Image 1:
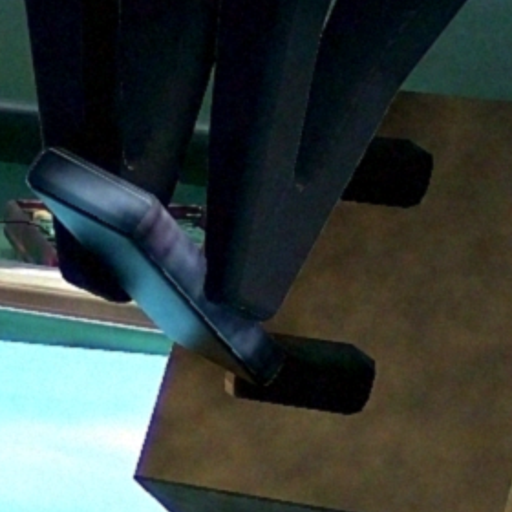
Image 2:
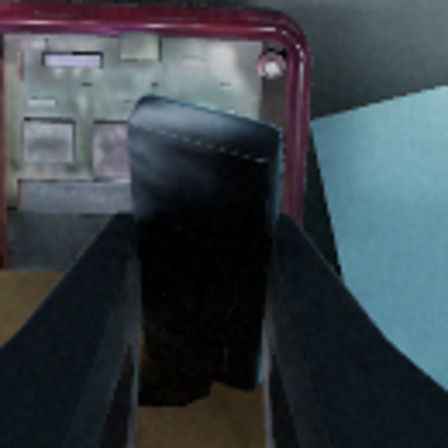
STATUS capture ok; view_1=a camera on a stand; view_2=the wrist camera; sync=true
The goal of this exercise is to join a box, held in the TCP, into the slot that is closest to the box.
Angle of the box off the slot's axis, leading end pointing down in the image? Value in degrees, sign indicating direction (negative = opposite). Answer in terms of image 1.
-1
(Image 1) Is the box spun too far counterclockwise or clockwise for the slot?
Clockwise
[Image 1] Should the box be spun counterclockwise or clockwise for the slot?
Counterclockwise
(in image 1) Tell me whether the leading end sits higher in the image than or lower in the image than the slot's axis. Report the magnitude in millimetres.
2.8 mm higher
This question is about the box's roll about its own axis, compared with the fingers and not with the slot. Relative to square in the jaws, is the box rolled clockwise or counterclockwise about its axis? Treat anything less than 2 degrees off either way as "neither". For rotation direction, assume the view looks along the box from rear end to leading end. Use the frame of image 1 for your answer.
Clockwise
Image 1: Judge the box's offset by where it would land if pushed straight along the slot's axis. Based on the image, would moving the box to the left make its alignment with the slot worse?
Yes
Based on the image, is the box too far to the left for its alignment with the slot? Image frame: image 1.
Yes
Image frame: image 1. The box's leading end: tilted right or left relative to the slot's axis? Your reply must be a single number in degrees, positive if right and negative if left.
-1
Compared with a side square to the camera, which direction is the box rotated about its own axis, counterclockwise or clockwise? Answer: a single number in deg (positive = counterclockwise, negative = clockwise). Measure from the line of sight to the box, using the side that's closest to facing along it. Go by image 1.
18
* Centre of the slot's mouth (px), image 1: (300, 371)
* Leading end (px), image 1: (228, 347)
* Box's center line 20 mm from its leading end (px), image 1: (171, 282)
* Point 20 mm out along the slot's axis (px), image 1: (244, 306)
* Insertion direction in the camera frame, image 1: [0.38, 0.33, 0.86]
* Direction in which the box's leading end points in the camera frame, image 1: [0.37, 0.32, 0.87]
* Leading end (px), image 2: (203, 363)
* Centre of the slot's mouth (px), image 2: (143, 375)
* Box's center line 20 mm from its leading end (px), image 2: (203, 273)
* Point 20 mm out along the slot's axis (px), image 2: (139, 290)
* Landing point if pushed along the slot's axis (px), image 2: (203, 379)
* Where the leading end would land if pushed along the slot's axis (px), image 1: (239, 359)
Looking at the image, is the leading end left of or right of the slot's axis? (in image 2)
Right
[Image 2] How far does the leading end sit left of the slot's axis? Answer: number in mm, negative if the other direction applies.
-8.0
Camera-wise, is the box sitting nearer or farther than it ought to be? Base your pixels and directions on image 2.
nearer
